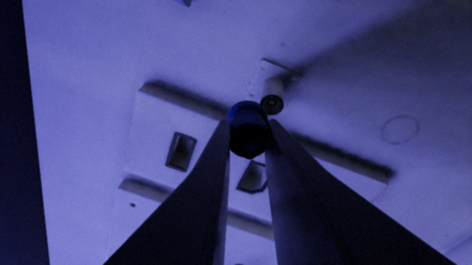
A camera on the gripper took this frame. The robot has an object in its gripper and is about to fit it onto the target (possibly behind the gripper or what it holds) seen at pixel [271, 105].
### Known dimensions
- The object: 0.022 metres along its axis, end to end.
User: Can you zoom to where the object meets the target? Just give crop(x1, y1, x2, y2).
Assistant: crop(170, 60, 280, 170)
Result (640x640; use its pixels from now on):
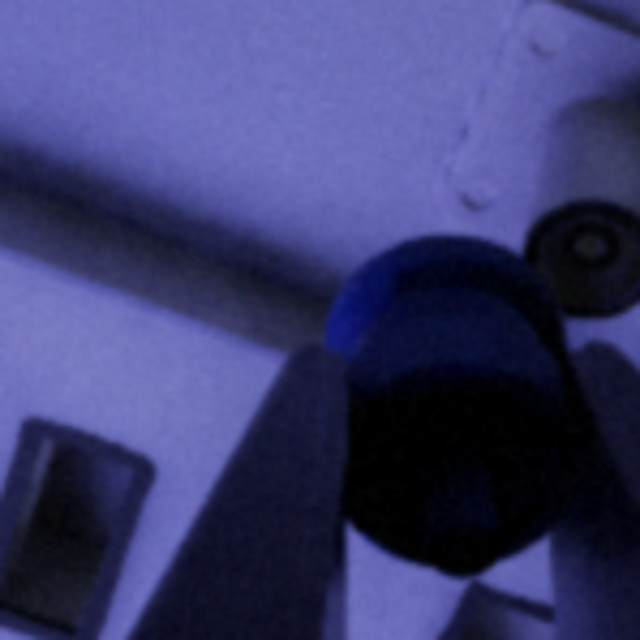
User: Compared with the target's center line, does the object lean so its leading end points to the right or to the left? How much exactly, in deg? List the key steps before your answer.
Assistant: Leading end at [444, 337]
20 mm back along its center line: [467, 534]
If it were straight, that would be at [405, 548]
The difference has a component of 60.4 px to the right
At about 19.57 px/mm, that's 60.4 / 19.57 = 3.1 mm
Its rear end leans asin(3.1 / 20) = 9° that way, so its leading end points to the left
Final answer: Left, 9 degrees
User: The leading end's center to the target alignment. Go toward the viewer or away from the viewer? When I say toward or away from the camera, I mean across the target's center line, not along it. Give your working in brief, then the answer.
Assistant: Leading end at [444, 337], target at [590, 264]
Gap along the axis ≈ 3.4 mm
Pushed straight on, it lands at [450, 308]
Its miss has a component of 59.5 px away from the viewer
Scale that way ≈ 13.89 px/mm
Offset = 59.5 / 13.89 = 4.3 mm
Final answer: Toward
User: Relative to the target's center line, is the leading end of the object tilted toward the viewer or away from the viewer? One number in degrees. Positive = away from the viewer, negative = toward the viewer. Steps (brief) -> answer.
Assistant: Leading end at [444, 337]
20 mm back along its center line: [467, 534]
If it were straight, that would be at [405, 548]
The difference has a component of 18.3 px toward the viewer
At about 14.97 px/mm, that's 18.3 / 14.97 = 1.2 mm
Its rear end leans asin(1.2 / 20) = 3° that way, so its leading end points away from the viewer
Final answer: 3
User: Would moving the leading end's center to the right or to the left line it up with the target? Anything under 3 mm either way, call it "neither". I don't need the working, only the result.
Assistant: Right
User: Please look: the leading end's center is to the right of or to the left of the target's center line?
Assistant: Left
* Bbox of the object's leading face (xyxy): [325, 230, 564, 436]
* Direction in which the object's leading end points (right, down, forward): [-0.03, -0.54, 0.84]
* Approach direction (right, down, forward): [0.13, -0.58, 0.80]
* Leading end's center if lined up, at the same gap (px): [588, 294]
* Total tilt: 10 degrees
